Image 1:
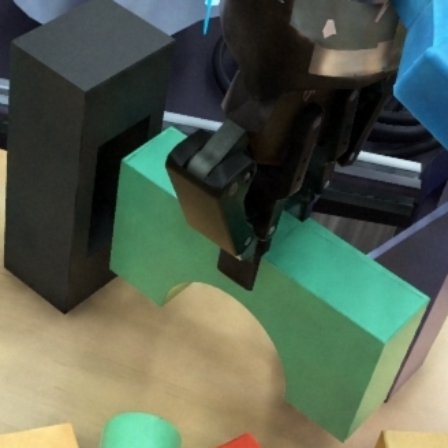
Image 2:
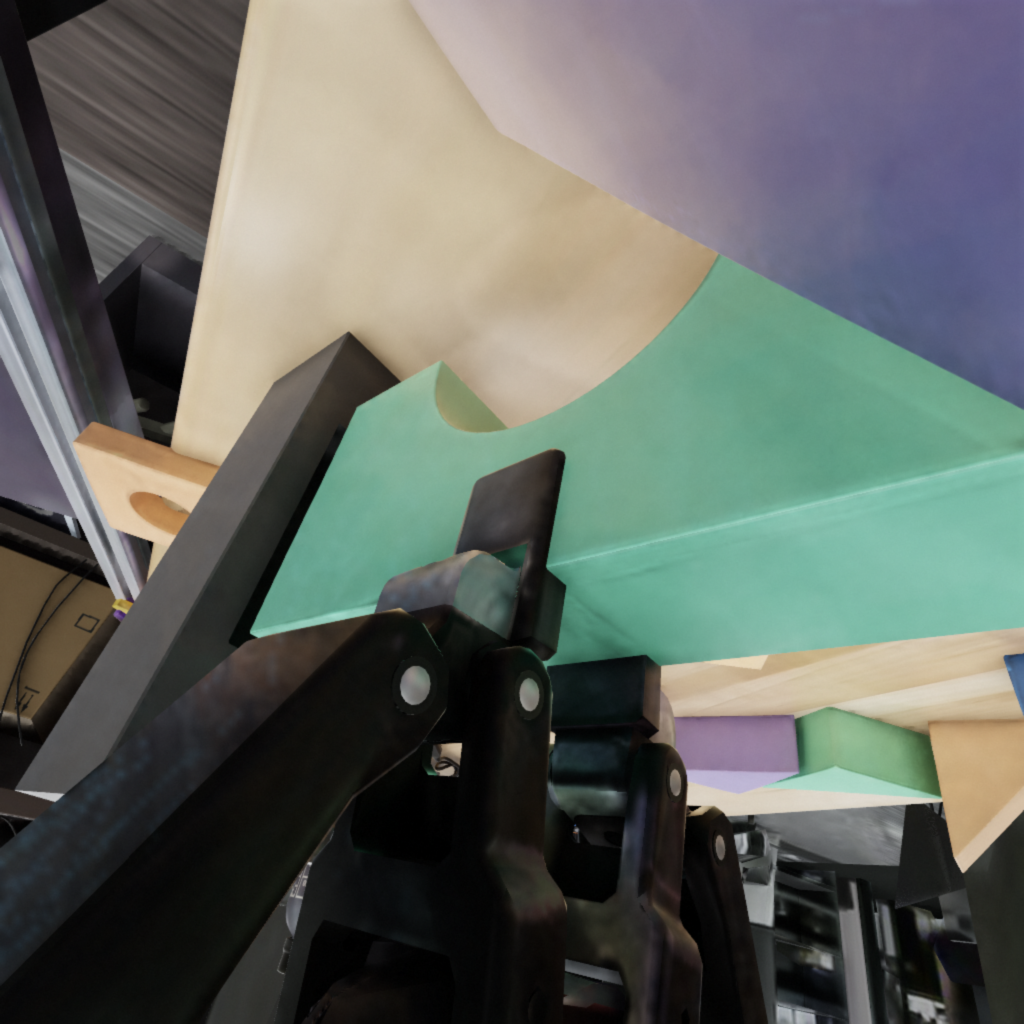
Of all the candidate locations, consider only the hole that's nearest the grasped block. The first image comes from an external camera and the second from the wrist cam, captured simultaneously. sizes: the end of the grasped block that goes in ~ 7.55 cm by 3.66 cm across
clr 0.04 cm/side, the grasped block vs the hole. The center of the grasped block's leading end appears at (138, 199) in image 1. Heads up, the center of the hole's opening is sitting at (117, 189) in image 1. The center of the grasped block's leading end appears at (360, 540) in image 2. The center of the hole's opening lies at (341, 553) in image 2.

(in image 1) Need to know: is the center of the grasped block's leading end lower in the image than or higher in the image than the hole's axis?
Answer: higher

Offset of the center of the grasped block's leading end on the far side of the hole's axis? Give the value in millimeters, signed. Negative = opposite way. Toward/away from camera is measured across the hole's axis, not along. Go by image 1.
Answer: 2

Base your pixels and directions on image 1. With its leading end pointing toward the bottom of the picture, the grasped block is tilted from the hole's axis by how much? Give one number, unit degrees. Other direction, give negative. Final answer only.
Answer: 0.1

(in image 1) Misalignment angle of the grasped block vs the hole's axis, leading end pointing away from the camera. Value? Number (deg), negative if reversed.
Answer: 0.4

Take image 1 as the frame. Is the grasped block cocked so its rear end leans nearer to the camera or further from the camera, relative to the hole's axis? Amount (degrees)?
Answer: nearer, 0.4 degrees
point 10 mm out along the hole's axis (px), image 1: (132, 199)
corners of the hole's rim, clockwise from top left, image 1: (98, 147), (150, 114), (134, 225), (85, 259)
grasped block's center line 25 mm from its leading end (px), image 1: (175, 225)
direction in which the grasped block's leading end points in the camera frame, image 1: [-0.74, -0.55, 0.38]
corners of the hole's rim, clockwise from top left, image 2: (339, 423), (420, 491), (344, 702), (227, 642)
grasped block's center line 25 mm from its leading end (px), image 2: (421, 520)
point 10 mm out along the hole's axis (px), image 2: (362, 546)
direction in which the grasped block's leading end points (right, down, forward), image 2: [-0.78, 0.24, 0.58]
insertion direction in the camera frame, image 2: [-0.78, 0.25, 0.58]
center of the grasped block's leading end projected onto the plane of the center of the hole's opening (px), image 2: (334, 549)
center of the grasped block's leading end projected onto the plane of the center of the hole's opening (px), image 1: (120, 186)

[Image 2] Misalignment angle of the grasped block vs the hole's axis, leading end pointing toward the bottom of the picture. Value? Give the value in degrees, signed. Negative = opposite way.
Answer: -0.4

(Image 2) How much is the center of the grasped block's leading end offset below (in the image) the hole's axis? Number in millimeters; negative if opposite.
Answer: -2
